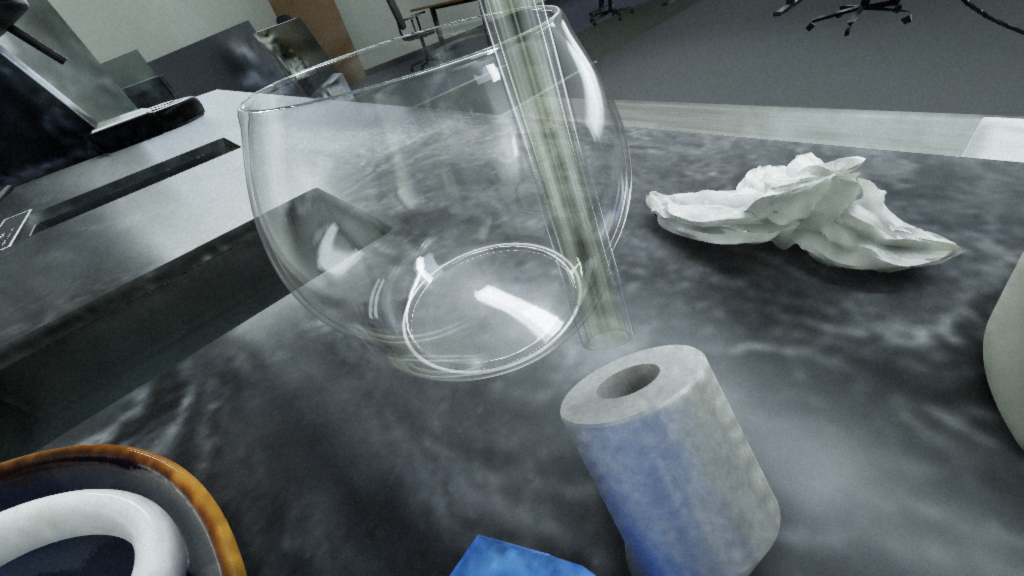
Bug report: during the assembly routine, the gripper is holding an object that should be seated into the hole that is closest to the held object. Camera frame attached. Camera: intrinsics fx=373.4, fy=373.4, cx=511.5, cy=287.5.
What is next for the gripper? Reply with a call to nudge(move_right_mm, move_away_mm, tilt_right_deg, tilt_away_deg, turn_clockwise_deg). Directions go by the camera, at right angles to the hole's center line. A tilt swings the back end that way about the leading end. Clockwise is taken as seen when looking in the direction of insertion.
nudge(-0.2, 3.6, -10, 7, 0)
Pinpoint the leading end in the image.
(608, 339)
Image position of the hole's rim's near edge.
(633, 392)
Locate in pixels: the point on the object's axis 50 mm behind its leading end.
(530, 71)
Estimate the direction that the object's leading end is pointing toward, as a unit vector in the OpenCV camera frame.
[0.31, 0.94, 0.17]
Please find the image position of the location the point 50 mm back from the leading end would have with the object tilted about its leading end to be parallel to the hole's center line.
(490, 106)
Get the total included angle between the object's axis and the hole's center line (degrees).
12.3°
